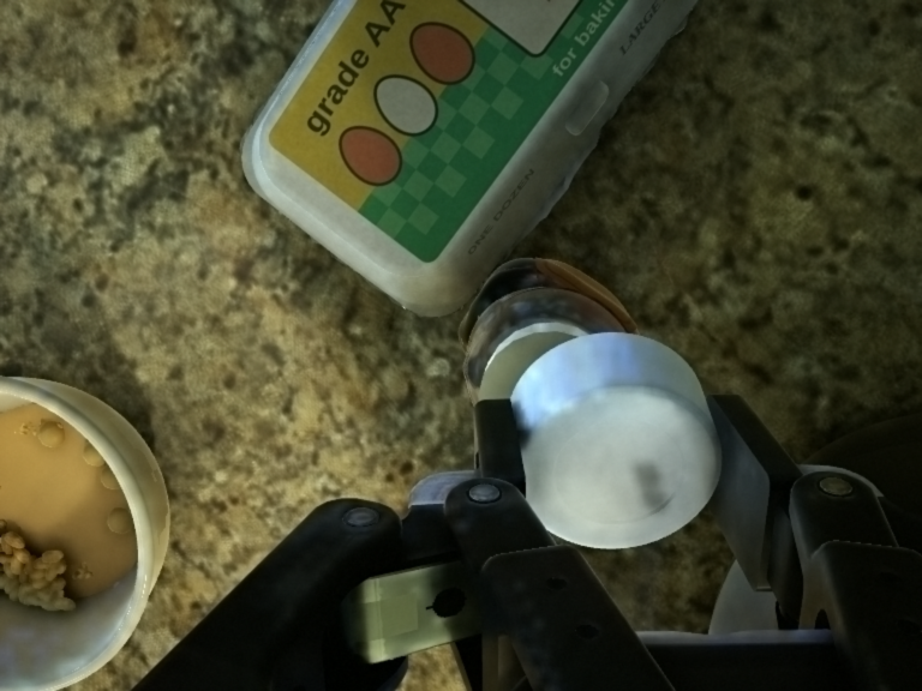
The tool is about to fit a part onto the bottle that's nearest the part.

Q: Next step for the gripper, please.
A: Tilt the part's tail end 5° left and 20° up in the image, pivoting on its leading end. Shift the part 11.5 mm left and 3.8 mm down in the image. Then slide it straight on.

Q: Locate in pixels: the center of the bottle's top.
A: [549, 402]

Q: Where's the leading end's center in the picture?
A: [604, 417]

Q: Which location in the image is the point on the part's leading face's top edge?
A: [613, 331]

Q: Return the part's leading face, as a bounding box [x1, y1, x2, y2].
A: [507, 331, 704, 494]

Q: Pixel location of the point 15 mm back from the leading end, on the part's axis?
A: [615, 461]

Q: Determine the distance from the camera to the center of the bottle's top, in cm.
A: 20.5 cm

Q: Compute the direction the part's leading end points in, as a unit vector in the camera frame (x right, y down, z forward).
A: [0.01, -0.48, 0.88]

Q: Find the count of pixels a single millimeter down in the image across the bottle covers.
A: 4.0

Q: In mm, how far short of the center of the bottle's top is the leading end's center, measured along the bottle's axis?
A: Unclear when looking along the axis: probably 23 to 45 mm. A look from the side would settle it.

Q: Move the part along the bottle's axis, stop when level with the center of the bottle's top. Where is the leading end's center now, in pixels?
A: [597, 388]

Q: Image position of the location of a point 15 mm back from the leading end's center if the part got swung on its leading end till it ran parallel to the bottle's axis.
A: [609, 437]
